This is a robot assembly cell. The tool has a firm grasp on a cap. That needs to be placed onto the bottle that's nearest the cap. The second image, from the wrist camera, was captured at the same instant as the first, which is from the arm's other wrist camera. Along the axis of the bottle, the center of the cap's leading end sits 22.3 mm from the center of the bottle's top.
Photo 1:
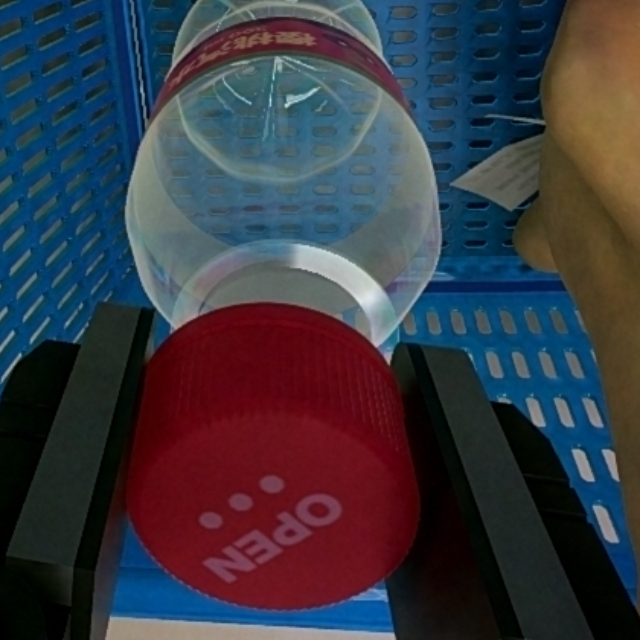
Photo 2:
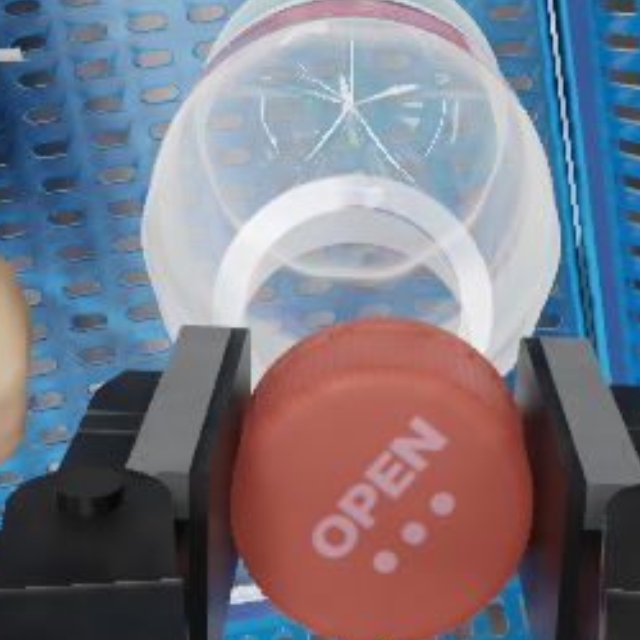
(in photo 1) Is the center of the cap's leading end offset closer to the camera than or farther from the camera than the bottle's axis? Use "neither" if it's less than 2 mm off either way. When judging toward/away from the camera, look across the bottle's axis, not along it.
closer

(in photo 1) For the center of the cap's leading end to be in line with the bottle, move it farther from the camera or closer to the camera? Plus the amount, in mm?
7.8 mm farther

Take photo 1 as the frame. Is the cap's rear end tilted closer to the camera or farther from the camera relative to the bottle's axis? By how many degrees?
1° farther

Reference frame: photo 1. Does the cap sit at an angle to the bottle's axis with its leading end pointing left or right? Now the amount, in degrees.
1° left
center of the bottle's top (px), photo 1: x=282, y=342
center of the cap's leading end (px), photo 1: x=267, y=407
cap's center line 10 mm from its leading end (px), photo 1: x=268, y=478
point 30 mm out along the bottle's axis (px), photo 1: x=286, y=516
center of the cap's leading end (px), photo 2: x=381, y=452
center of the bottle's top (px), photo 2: x=353, y=314
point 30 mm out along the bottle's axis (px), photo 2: x=354, y=410
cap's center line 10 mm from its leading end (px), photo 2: x=382, y=492
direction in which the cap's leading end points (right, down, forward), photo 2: [-0.05, -0.21, 0.98]
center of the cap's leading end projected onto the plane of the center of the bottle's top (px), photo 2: x=378, y=377
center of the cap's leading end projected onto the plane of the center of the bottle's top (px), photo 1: x=267, y=295
